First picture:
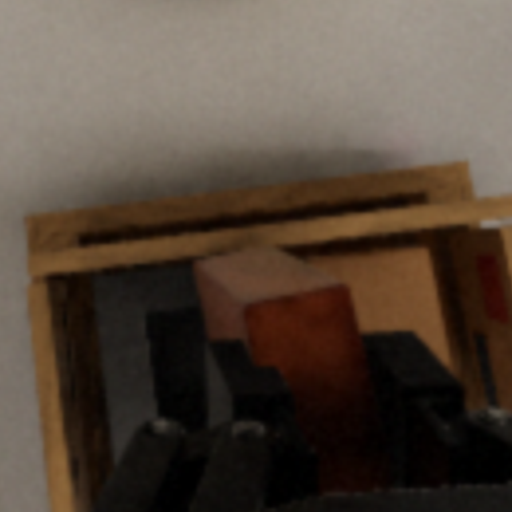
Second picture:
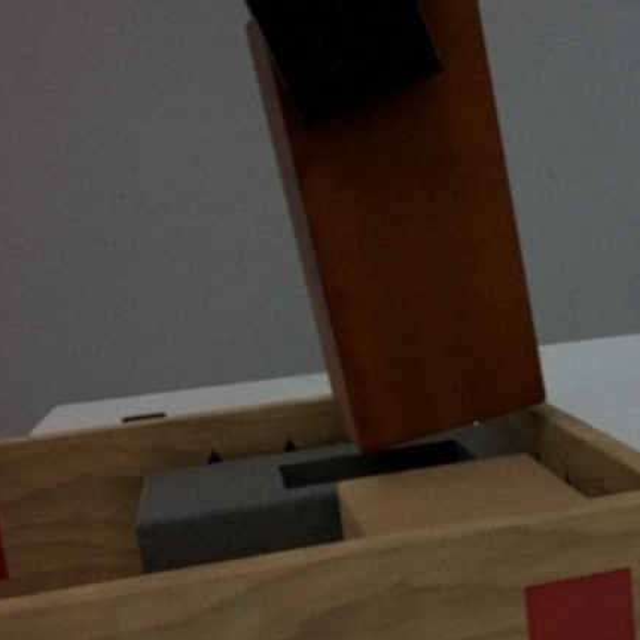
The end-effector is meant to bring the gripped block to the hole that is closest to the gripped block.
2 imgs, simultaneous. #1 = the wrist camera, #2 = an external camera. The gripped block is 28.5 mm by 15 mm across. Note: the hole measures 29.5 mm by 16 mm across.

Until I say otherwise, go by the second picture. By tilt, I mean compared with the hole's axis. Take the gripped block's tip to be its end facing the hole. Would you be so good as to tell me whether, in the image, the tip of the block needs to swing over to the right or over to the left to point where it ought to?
It needs to swing 6° over to the left.
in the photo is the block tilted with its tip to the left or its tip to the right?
right
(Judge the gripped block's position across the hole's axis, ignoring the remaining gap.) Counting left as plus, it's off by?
-11.0 mm
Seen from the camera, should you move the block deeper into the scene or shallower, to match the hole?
Deeper
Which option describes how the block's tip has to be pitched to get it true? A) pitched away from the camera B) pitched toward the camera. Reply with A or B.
B
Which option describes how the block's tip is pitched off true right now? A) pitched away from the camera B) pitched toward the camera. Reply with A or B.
A
